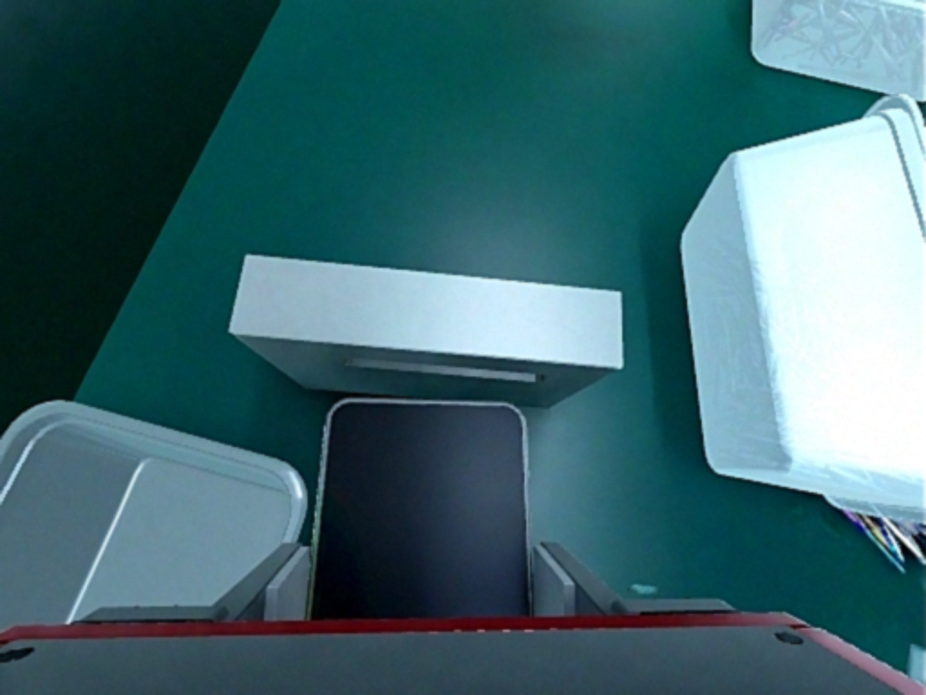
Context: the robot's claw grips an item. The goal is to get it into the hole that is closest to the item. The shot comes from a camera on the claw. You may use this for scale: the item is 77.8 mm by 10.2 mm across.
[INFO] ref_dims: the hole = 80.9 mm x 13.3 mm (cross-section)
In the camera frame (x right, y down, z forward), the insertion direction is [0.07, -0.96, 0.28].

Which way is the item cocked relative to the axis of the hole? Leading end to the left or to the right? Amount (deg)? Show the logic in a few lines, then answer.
Leading end at (428, 400)
50 mm back along its center line: (424, 536)
If it were straight, that would be at (415, 534)
The difference has a component of 8.4 px to the right
At about 2.74 px/mm, that's 8.4 / 2.74 = 3.1 mm
Its rear end leans asin(3.1 / 50) = 4° that way, so its leading end points to the left
So: Left, 4°
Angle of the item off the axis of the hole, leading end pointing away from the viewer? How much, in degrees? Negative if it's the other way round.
4
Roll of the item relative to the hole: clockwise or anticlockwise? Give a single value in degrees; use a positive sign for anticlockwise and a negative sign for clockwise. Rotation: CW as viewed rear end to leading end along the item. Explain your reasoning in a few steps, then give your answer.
Across its leading end, its midline runs from (340, 398) to (513, 402)
Matched to the hole, that would run from (341, 398) to (513, 402)
So it's rolled about 1° clockwise
So: -1
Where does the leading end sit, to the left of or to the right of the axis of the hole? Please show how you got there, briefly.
Leading end at (428, 400), hole at (445, 370)
Gap along the axis ≈ 11.8 mm
Pushed straight in, it lands at (431, 372)
Its miss has a component of 13.9 px to the left
Scale that way ≈ 2.49 px/mm
Offset = 13.9 / 2.49 = 5.6 mm
So: Left
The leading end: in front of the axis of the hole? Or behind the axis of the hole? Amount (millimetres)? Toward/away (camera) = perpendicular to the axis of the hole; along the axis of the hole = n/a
Unclear from this view: somewhere between 6.0 mm in front and 7.0 mm behind. I'd look again from closer, or from another side.
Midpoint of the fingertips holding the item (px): (422, 585)
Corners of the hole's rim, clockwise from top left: (339, 357), (549, 375), (541, 382), (344, 365)
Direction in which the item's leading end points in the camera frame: [0.00, -0.94, 0.34]
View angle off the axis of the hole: 77°
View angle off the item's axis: 77°
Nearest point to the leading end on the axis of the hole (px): (442, 399)
